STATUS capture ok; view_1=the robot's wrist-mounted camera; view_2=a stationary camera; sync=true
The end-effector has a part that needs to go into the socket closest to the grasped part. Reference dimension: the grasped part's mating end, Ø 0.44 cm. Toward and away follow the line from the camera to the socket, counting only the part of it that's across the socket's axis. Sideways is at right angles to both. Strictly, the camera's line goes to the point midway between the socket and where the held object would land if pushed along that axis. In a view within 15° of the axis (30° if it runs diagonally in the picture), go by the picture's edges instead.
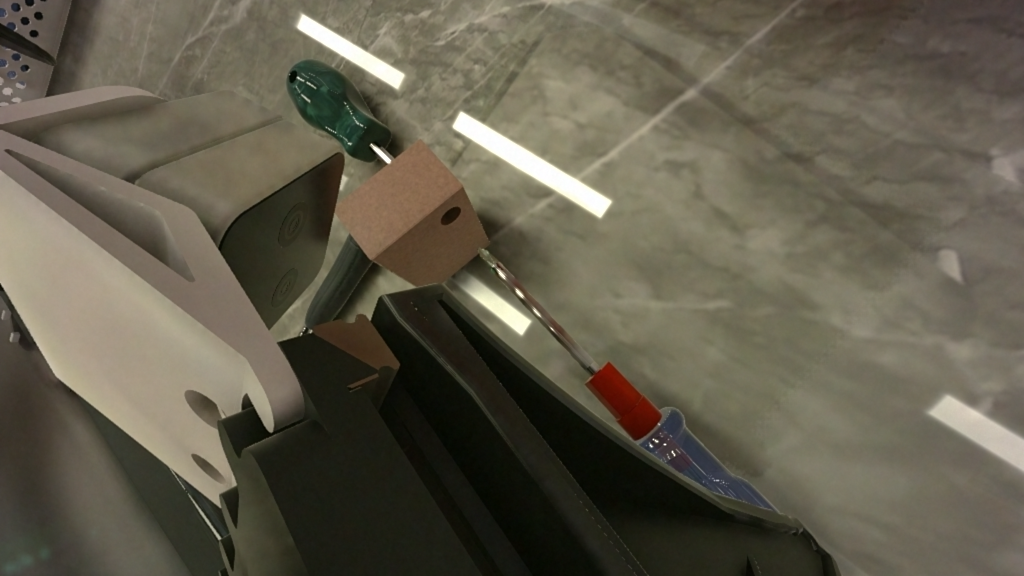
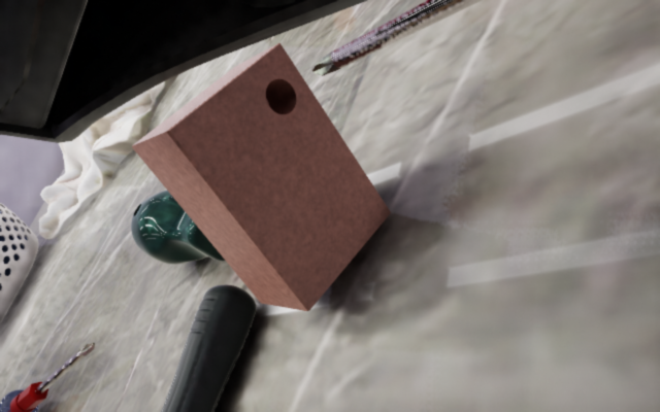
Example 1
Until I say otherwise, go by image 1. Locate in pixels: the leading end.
(478, 248)
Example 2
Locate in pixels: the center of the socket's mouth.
(450, 216)
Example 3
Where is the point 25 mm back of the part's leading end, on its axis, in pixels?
(523, 296)
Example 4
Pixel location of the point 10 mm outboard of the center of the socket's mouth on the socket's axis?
(466, 233)
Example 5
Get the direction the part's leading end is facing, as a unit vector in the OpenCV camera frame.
[-0.66, -0.70, 0.27]
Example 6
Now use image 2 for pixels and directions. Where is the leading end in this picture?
(314, 71)
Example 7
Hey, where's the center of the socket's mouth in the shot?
(281, 96)
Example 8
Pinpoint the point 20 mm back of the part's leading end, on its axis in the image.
(368, 43)
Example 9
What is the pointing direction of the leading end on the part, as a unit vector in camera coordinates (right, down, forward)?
[-0.60, 0.10, 0.79]
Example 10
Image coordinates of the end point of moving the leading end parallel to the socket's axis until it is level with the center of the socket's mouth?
(273, 88)
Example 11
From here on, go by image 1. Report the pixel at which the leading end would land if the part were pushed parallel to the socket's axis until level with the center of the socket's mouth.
(447, 213)
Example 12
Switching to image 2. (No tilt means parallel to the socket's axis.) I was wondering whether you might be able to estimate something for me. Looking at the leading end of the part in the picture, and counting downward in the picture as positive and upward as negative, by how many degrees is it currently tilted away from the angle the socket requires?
+3°
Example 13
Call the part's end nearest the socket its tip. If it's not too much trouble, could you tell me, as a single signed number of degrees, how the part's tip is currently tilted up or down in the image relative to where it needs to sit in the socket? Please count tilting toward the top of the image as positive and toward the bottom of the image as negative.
-3°
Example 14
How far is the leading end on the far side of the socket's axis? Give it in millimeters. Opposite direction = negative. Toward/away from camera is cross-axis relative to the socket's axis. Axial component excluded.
-1
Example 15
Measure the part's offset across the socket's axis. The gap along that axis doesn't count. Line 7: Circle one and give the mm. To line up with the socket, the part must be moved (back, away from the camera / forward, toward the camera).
Back, away from the camera, 1 mm
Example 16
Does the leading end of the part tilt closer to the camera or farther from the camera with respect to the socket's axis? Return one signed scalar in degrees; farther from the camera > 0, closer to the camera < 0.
-1
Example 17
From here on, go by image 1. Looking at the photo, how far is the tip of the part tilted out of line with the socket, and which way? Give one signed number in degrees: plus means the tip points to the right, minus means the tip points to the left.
-2°
